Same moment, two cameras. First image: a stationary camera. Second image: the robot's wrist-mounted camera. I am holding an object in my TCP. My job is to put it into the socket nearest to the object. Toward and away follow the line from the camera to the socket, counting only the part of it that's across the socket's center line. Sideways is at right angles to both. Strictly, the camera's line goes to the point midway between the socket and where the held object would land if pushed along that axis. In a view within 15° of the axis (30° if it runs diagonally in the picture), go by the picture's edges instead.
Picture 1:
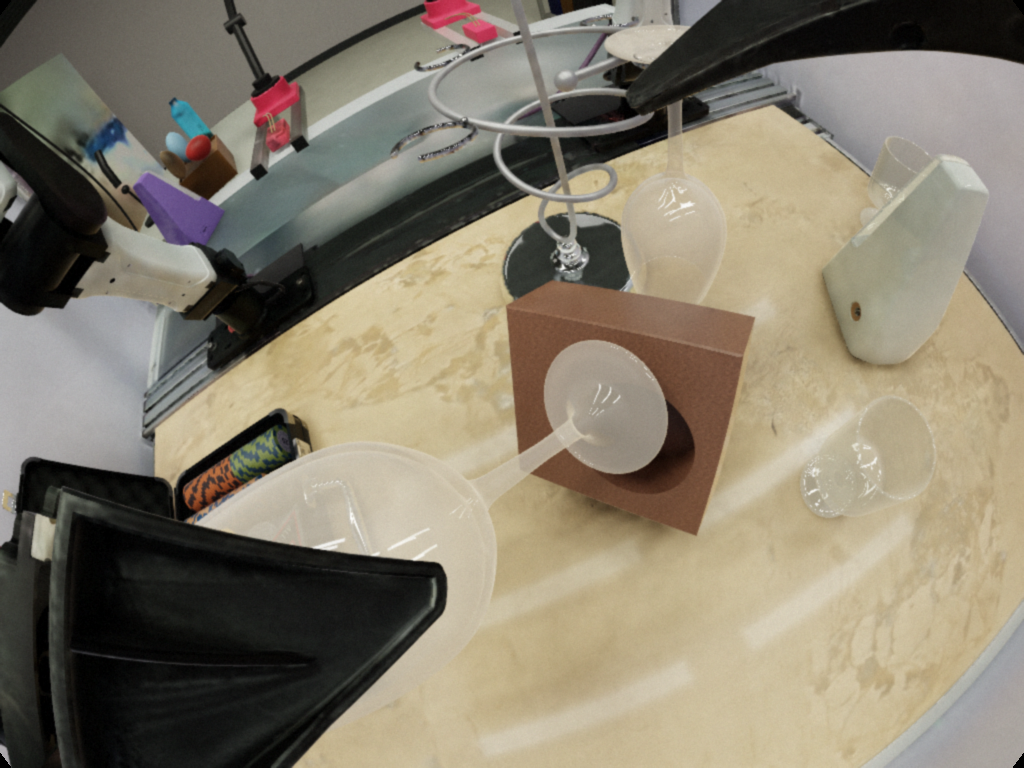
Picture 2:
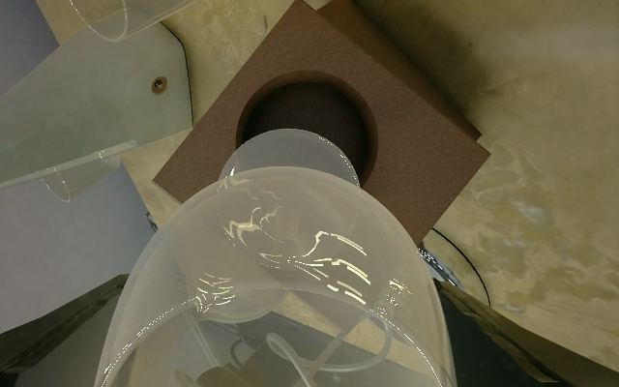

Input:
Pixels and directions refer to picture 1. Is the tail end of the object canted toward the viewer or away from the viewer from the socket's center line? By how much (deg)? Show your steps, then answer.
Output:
Leading end at (603, 408)
50 mm back along its center line: (544, 449)
If it were straight, that would be at (553, 466)
The difference has a component of 5.9 px toward the viewer
At about 1.52 px/mm, that's 5.9 / 1.52 = 3.9 mm
Its tail end leans asin(3.9 / 50) = 4° that way, so its leading end points away from the viewer
Answer: Toward, 4°
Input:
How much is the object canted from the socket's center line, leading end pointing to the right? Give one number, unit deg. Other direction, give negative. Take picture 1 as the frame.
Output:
9
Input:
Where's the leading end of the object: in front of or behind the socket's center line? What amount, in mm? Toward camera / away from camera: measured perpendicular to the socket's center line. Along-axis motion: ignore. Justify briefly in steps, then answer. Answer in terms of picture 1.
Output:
Leading end at (603, 408), socket at (630, 442)
Gap along the axis ≈ 16.3 mm
Pushed straight in, it lands at (616, 393)
Its miss has a component of 30.1 px toward the viewer
Scale that way ≈ 1.4 px/mm
Offset = 30.1 / 1.4 = 21.5 mm
Answer: In front, 21.5 mm
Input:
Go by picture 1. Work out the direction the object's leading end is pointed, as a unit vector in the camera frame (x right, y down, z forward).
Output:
[0.65, -0.31, 0.69]
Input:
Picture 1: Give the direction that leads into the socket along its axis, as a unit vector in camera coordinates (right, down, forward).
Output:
[0.57, -0.45, 0.68]
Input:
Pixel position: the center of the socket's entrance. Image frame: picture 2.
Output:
(307, 142)
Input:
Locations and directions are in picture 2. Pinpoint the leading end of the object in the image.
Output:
(288, 200)
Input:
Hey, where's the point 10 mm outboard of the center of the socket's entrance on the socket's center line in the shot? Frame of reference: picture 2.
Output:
(307, 141)
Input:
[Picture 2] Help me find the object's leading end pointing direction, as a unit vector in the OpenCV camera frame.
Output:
[-0.02, -0.21, 0.98]
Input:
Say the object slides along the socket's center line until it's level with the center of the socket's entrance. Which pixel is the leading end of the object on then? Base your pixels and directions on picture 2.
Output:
(289, 198)
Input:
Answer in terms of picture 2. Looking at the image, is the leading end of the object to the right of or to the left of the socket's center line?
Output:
Left
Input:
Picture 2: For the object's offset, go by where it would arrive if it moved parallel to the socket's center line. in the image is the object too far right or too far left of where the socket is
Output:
too far left
